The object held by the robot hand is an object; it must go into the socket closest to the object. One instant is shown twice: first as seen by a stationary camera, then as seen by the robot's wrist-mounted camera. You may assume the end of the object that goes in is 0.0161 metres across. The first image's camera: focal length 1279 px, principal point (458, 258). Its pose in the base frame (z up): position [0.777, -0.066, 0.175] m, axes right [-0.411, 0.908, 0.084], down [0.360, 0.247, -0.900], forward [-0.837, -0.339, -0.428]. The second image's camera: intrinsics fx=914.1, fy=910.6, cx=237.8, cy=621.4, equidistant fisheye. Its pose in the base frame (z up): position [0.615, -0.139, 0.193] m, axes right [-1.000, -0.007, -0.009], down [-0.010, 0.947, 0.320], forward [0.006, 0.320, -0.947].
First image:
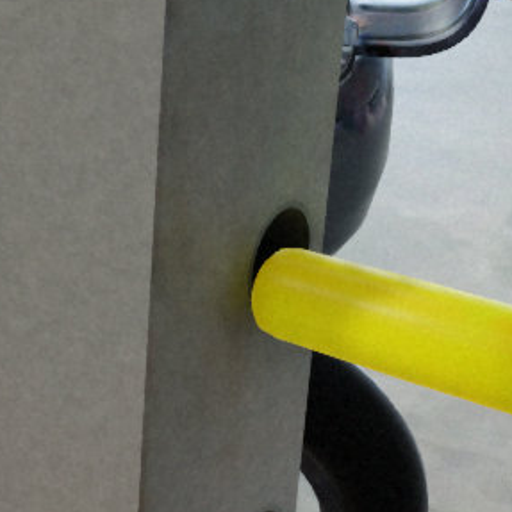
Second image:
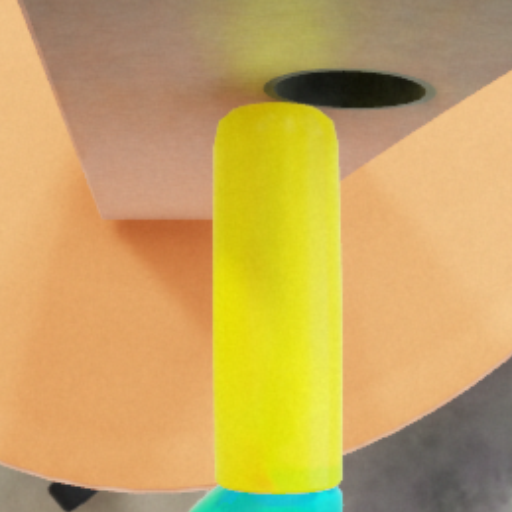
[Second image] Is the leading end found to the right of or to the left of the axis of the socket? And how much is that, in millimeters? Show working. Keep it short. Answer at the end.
Leading end at (275, 107), socket at (349, 90)
Gap along the axis ≈ 2.5 mm
Pushed straight in, it lands at (275, 89)
Its miss has a component of 74.2 px left
Scale that way ≈ 7.98 px/mm
Offset = 74.2 / 7.98 = 9.3 mm
Answer: Left, 9.3 mm

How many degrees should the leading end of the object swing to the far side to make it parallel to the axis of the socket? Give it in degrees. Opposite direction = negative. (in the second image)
1

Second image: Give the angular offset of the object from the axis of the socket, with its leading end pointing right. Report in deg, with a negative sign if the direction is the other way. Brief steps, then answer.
Leading end at (275, 107)
30 mm back along its center line: (277, 335)
If it were straight, that would be at (273, 335)
The difference has a component of 4.2 px right
At about 7.91 px/mm, that's 4.2 / 7.91 = 0.5 mm
Its rear end leans asin(0.5 / 30) = 1° that way, so its leading end points left
Answer: -1
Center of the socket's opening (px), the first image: (281, 260)
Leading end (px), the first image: (265, 286)
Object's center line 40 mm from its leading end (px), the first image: (483, 350)
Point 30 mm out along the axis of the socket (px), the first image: (436, 304)
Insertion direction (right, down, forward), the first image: [-0.91, -0.25, 0.34]
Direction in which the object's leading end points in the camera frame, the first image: [-0.91, -0.25, 0.32]
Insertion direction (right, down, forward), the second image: [0.01, -0.95, -0.32]
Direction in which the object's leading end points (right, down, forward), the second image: [-0.01, -0.94, -0.33]
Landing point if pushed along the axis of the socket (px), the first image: (252, 282)

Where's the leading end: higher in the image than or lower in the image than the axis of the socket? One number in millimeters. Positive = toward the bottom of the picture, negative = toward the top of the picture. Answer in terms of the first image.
5.0

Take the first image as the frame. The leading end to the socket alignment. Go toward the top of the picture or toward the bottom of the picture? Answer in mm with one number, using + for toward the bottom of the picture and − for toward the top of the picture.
-5.0
